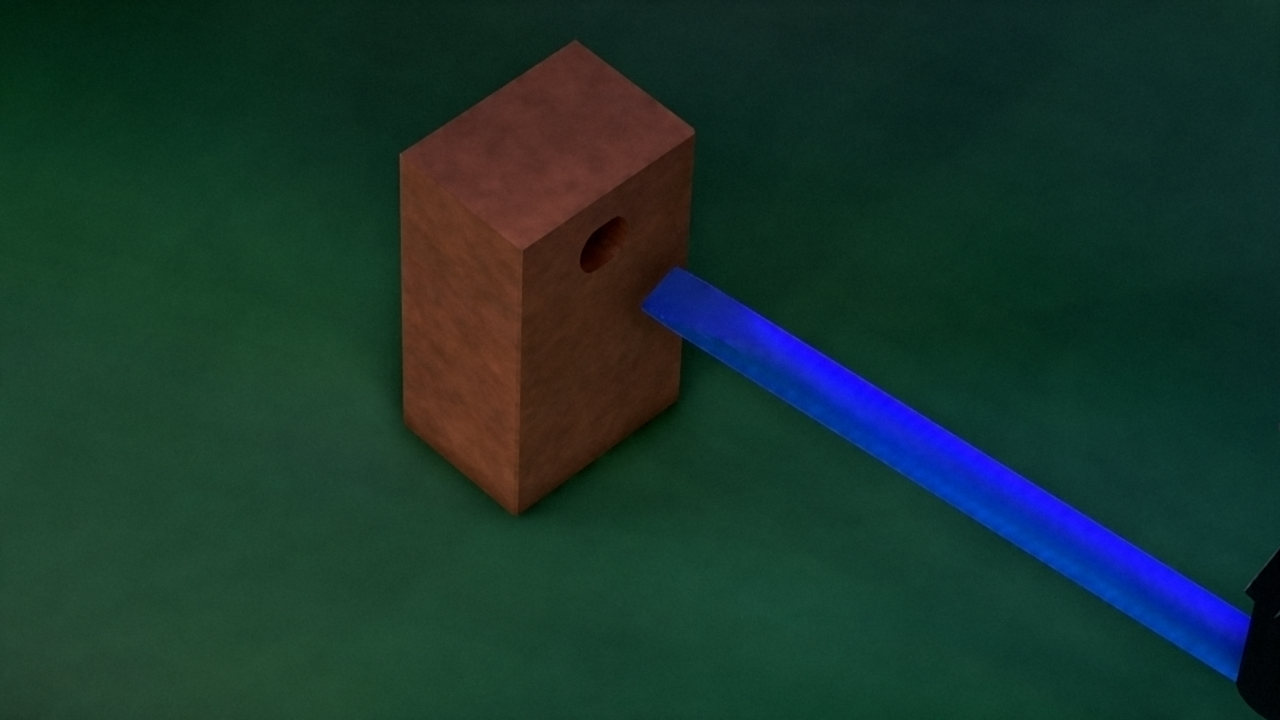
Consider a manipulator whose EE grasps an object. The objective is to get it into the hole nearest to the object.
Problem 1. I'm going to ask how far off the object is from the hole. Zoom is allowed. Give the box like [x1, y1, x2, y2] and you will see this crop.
[490, 160, 780, 450]
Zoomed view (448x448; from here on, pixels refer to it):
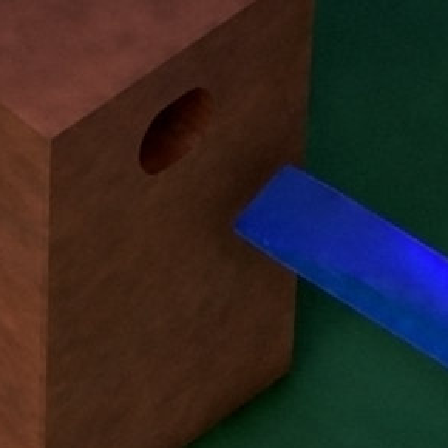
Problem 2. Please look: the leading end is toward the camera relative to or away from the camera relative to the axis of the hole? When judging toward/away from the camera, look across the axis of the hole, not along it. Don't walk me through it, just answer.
away
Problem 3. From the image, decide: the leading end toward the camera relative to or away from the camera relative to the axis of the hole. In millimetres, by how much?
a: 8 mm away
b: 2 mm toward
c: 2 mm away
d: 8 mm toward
a
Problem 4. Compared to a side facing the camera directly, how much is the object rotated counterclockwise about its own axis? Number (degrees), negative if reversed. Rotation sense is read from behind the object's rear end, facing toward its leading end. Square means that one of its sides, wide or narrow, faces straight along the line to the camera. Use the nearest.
-22
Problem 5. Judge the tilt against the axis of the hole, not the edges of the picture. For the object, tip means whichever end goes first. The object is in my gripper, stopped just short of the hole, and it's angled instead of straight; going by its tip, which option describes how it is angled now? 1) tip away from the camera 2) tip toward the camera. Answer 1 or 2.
2
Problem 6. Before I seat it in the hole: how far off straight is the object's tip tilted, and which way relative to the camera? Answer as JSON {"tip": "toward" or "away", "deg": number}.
{"tip": "toward", "deg": 3}
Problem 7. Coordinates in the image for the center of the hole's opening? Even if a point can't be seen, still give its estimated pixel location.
[176, 130]
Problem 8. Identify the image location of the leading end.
[259, 196]
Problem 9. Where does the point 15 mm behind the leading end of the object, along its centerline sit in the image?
[386, 275]
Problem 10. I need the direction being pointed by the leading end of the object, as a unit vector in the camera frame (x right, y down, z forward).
[-0.77, -0.49, 0.40]
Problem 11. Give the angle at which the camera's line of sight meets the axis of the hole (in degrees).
62°
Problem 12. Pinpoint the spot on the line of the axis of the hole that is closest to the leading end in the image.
[228, 172]
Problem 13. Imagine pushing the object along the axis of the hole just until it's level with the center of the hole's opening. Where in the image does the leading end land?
[206, 155]
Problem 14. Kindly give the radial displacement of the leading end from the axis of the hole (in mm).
8 mm
